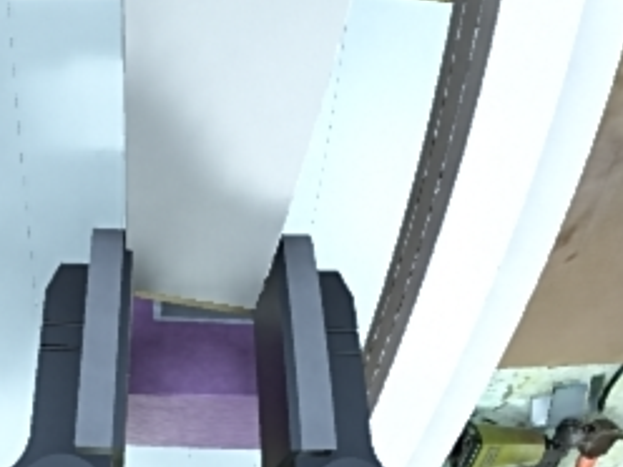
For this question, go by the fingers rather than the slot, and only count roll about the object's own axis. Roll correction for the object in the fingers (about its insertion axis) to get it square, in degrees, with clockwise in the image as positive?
-9°
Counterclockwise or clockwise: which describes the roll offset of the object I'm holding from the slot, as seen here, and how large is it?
Clockwise, 8°.
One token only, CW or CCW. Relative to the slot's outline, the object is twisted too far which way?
CW
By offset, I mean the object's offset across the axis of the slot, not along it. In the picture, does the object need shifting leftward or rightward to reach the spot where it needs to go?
It needs shifting rightward.
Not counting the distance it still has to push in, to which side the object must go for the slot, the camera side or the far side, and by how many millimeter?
To the far side, 13.9 mm.
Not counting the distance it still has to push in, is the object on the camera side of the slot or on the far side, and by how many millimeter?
On the camera side, 13.9 mm.
